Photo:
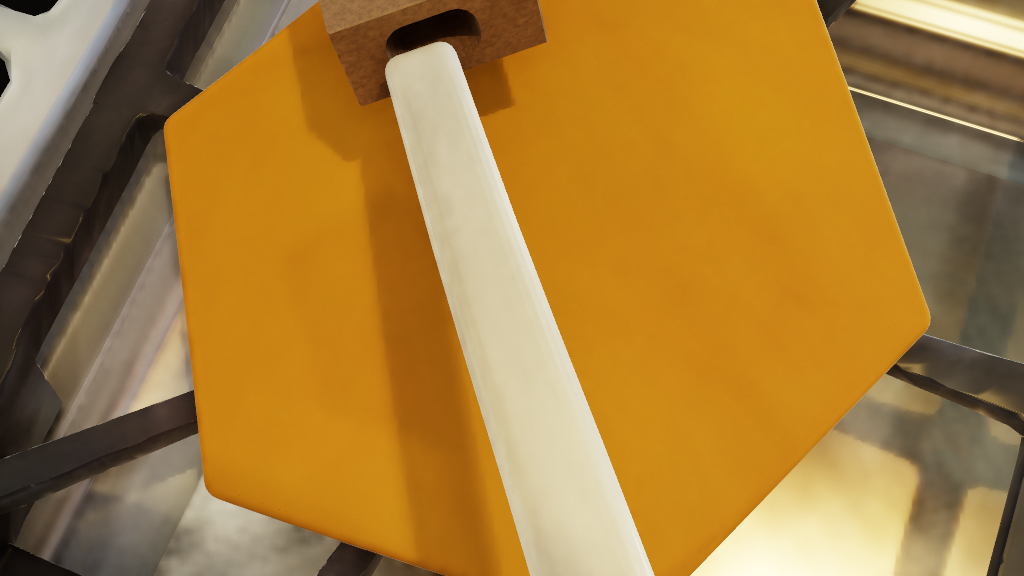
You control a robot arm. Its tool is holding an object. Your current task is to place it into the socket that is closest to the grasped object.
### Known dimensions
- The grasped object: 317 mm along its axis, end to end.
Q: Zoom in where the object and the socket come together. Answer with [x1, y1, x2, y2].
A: [250, 0, 600, 350]
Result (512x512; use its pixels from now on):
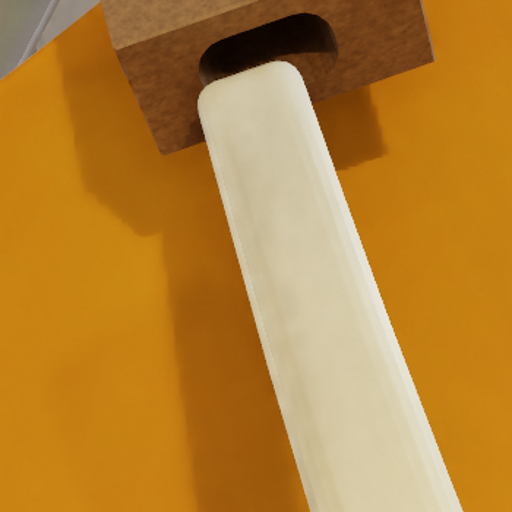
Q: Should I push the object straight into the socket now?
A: Not yet. Swing the object's back end 10° farther from the camera, pivoting on its leading end. Shift the object 4.0 mm right and 2.2 mm farther from the camera. Then slide it straight in.
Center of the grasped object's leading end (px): (247, 85)
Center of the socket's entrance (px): (269, 60)
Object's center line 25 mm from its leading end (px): (282, 192)
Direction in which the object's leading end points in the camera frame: [-0.23, -0.68, 0.69]
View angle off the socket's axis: 44°
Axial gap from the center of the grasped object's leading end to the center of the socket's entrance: 5.5 mm
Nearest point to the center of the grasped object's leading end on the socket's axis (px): (278, 87)
